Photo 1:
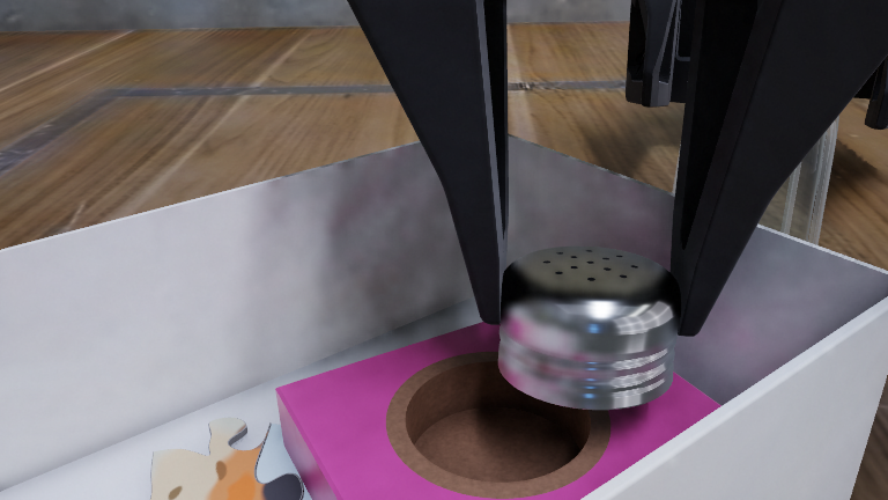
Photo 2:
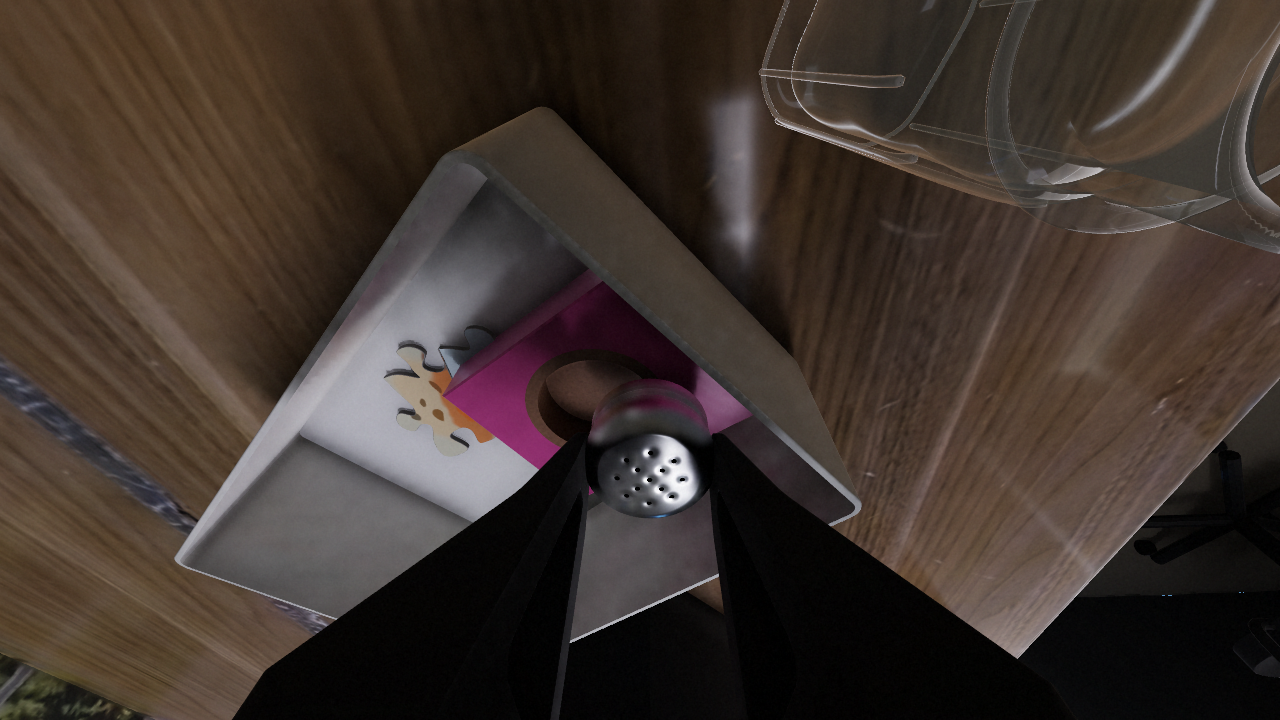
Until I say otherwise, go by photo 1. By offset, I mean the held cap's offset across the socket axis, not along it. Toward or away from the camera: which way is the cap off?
Away from the camera
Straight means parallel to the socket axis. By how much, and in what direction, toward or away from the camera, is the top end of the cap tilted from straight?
9° away from the camera
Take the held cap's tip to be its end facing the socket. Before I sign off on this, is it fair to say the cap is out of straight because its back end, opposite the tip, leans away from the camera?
Yes
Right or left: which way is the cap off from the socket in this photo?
It's off to the right.
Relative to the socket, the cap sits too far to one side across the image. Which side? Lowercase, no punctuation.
right
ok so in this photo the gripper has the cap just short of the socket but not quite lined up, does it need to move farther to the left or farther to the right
farther to the left
